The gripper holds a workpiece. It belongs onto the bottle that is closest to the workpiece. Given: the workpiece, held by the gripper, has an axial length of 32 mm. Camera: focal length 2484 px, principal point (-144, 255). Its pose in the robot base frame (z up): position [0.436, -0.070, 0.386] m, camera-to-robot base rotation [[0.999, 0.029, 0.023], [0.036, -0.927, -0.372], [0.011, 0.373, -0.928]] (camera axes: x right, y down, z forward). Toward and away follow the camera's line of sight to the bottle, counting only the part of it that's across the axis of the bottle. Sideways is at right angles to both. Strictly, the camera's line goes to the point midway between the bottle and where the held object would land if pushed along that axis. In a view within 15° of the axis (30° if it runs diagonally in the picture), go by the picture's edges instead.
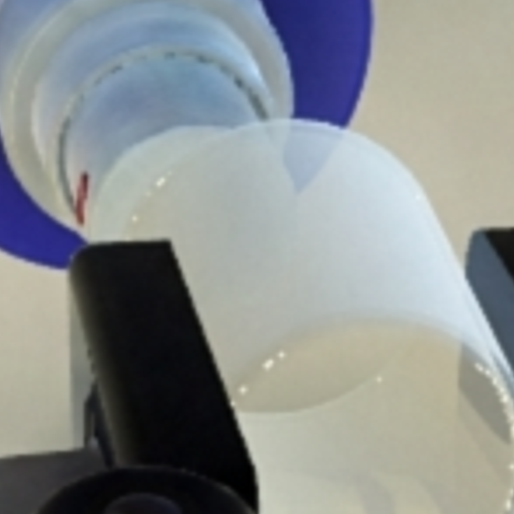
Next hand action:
Shift the workpiece 4.5 mm left. Then slide it straight on.
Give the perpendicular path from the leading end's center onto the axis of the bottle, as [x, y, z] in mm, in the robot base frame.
[-3.7, -2.6, 0.0]
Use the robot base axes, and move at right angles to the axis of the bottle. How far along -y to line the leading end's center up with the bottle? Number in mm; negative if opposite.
+2.6
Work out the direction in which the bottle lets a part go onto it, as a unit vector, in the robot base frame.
[0.00, 0.00, -1.00]
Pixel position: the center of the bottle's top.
(194, 227)
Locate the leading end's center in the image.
(276, 274)
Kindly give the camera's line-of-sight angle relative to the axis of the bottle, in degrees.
23°
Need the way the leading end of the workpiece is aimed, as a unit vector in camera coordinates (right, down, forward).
[-0.02, -0.39, 0.92]
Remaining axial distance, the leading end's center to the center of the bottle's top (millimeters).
16.1 mm
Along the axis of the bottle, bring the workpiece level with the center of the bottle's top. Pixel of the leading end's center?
(242, 198)
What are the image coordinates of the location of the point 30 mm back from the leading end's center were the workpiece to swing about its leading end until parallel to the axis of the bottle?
(355, 455)
